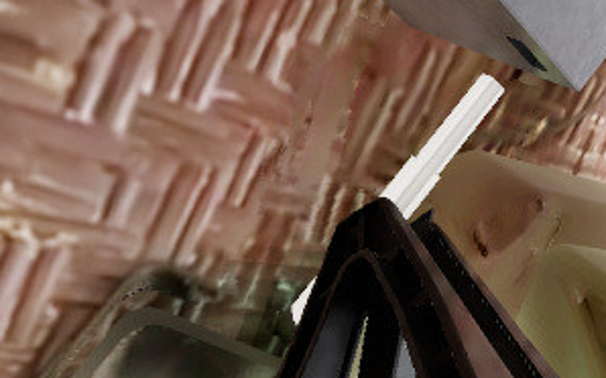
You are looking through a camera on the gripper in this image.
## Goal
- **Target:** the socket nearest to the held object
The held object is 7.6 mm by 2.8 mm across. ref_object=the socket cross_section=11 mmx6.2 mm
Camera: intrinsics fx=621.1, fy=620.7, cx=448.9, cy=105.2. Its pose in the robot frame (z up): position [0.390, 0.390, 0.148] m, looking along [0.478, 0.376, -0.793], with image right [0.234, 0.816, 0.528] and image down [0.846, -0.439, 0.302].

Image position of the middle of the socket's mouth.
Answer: (527, 54)
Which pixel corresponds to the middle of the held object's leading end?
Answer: (494, 81)
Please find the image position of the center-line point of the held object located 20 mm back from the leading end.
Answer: (437, 152)
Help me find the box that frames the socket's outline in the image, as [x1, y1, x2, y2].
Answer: [504, 35, 549, 73]
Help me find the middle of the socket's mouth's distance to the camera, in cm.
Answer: 13.4 cm
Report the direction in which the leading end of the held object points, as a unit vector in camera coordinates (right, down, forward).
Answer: [0.62, -0.78, 0.10]
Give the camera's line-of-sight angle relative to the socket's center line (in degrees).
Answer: 75
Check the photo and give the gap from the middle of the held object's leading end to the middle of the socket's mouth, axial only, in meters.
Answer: 0.0078
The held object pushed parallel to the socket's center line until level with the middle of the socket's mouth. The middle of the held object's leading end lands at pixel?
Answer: (515, 53)
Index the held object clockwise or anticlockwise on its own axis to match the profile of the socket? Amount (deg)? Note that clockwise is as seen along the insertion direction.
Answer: Unclear from this view: probably between 14° clockwise and 14° anticlockwise. A closer look or another angle would help.
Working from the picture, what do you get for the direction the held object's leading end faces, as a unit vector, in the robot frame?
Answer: [-0.47, 0.88, 0.02]
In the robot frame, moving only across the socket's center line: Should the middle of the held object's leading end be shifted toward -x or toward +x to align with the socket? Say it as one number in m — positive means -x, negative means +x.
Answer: 0.0018
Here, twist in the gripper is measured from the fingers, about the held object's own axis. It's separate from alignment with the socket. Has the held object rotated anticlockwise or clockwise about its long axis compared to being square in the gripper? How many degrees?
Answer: Hard to tell from this view: somewhere between 16° clockwise and 12° anticlockwise. A closer look or another angle would help.
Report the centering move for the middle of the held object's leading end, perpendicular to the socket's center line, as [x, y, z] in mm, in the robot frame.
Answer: [-1.8, -0.9, 5.7]
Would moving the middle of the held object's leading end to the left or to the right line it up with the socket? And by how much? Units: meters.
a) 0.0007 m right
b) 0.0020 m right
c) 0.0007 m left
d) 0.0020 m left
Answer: b
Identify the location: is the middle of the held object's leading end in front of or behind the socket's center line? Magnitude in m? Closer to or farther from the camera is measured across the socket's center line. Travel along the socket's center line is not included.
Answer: 0.0057 m behind
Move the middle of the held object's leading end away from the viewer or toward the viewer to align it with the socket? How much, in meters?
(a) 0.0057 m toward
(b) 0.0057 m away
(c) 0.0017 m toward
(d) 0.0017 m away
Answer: a
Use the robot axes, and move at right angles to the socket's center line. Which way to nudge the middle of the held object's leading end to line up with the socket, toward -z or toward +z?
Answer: +z
